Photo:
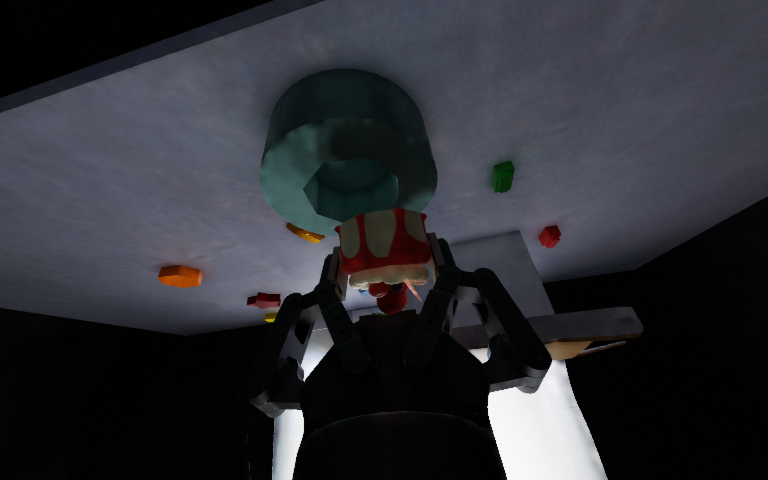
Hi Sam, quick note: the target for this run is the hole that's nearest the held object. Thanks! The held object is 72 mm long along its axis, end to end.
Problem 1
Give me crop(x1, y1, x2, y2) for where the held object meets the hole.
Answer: crop(290, 140, 510, 360)
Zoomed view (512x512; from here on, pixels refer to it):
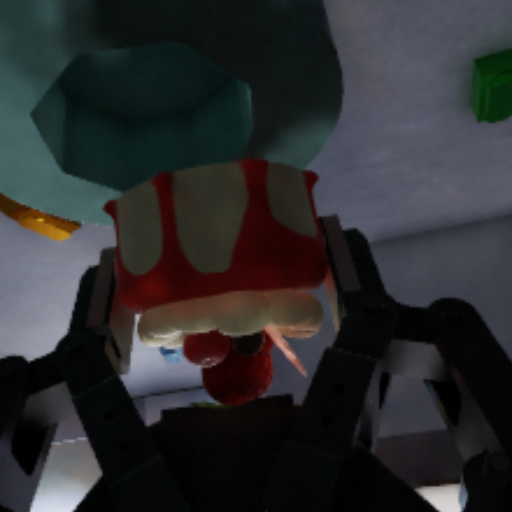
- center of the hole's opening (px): (146, 129)
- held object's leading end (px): (210, 197)
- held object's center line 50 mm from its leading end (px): (233, 353)
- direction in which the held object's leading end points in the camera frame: [-0.14, -0.97, 0.22]
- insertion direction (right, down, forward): [-0.10, -0.87, 0.49]
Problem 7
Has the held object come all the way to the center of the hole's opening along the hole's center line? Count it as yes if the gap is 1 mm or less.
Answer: no
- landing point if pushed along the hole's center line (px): (205, 150)
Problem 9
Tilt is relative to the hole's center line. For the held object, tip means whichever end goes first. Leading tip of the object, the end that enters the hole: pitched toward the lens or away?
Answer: Toward the lens
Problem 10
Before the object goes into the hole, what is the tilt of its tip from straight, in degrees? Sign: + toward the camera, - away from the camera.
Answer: +16°
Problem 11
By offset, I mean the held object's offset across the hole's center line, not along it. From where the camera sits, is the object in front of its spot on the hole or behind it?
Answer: behind
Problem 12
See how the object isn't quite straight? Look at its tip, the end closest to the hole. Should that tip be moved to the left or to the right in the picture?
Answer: Right
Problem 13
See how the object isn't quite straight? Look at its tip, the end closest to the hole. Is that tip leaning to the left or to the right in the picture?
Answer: Left
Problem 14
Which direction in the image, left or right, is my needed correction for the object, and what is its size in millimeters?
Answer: Left, 19 mm
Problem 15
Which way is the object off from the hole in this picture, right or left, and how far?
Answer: Right, 19 mm
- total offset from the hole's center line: 23 mm
